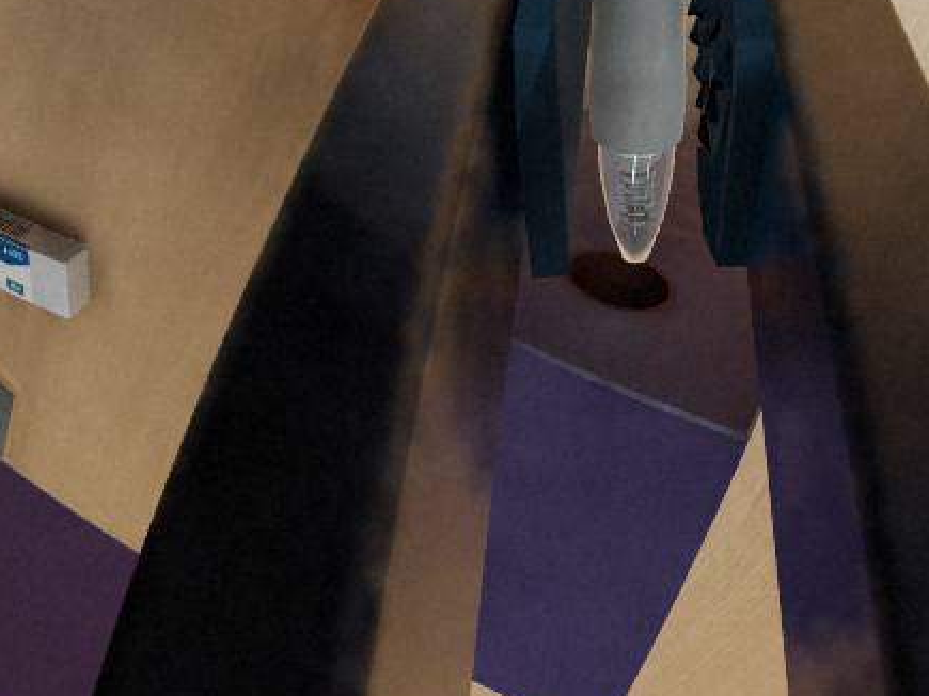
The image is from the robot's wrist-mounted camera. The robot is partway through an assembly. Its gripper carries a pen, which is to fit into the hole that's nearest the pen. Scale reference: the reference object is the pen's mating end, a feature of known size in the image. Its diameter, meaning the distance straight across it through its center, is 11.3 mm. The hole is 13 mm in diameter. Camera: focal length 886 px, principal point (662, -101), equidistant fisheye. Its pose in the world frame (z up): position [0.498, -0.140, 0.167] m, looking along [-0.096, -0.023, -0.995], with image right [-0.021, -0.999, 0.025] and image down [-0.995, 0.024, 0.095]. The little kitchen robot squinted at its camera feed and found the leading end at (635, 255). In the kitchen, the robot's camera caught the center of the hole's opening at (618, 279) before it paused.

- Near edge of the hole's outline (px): (610, 304)
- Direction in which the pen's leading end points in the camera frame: [-0.02, 0.98, 0.20]
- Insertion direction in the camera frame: [-0.26, 0.96, 0.09]
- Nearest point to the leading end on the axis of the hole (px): (622, 267)
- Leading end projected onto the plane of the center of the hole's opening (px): (631, 267)
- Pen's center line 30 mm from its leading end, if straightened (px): (700, 37)
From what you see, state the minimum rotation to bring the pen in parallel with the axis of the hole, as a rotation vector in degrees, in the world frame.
[2, 6, -14]
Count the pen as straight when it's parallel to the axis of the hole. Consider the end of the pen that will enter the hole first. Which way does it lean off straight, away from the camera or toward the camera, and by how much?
Away from the camera, 8°
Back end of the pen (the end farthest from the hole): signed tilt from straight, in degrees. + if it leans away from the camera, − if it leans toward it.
-8°
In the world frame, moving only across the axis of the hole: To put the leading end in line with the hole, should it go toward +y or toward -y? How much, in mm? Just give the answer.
+y, 2 mm
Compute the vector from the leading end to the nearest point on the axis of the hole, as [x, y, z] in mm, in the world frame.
[0.5, 1.6, 3.9]
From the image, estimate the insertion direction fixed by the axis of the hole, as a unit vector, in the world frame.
[-0.96, 0.28, 0.00]
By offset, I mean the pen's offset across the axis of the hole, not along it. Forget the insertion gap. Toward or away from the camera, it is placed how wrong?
Too far away from the camera
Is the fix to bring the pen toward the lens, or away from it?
Toward the lens, 4 mm.
